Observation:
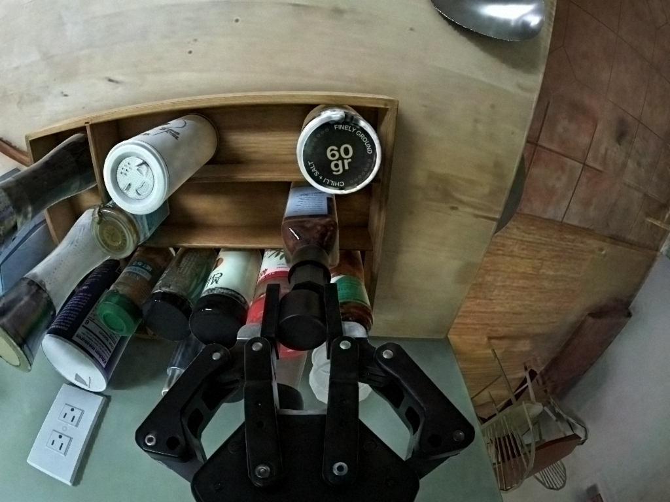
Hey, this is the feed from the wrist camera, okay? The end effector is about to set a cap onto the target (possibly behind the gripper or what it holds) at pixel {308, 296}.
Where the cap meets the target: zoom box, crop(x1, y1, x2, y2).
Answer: crop(250, 270, 350, 370)
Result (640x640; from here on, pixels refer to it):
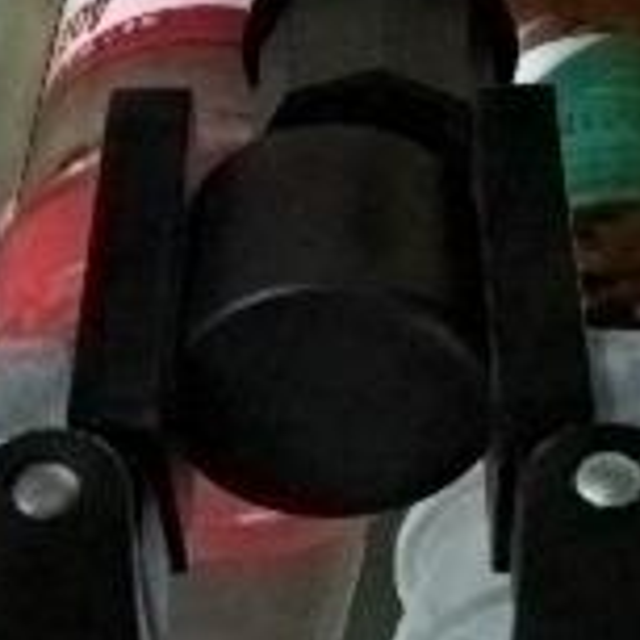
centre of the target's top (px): (372, 167)
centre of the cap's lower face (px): (334, 242)
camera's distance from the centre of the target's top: 17.5 cm
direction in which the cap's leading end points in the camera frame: [-0.08, -0.51, 0.86]
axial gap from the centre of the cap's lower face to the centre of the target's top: 5.6 mm
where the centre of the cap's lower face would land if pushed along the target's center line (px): (336, 200)

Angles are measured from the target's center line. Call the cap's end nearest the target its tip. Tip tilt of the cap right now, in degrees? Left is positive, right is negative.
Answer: +2°

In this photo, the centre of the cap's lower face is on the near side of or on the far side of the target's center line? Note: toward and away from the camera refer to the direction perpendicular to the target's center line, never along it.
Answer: far side

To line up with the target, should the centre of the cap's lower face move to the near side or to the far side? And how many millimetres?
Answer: near side, 4.1 mm

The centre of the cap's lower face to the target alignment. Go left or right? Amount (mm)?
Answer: right, 3.0 mm

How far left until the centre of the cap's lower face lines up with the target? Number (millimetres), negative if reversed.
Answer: -3.0
